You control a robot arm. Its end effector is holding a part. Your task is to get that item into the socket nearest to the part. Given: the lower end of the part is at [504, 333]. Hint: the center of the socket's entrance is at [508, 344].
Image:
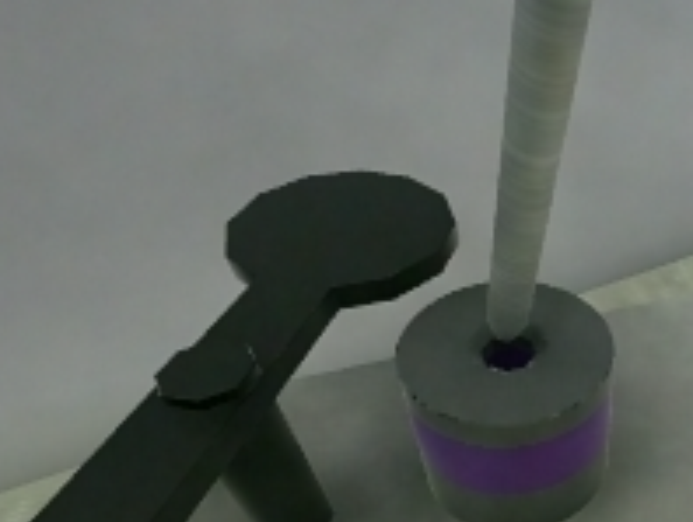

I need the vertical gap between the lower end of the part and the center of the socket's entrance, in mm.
2.3 mm

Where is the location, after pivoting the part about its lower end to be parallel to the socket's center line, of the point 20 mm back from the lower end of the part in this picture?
[489, 188]

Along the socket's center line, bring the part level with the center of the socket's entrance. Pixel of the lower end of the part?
[506, 346]

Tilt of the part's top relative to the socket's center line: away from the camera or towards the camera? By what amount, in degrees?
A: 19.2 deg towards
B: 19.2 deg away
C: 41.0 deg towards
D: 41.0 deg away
A

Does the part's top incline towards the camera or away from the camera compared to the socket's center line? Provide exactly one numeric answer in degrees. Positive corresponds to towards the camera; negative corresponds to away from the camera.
19.2

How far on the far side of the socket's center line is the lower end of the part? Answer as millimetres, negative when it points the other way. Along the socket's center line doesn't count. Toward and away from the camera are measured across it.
-0.5

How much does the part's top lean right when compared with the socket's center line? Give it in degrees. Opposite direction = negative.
7.1

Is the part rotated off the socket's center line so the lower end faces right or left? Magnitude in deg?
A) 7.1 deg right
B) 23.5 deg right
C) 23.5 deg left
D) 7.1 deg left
D

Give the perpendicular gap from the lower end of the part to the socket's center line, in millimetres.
0.5 mm
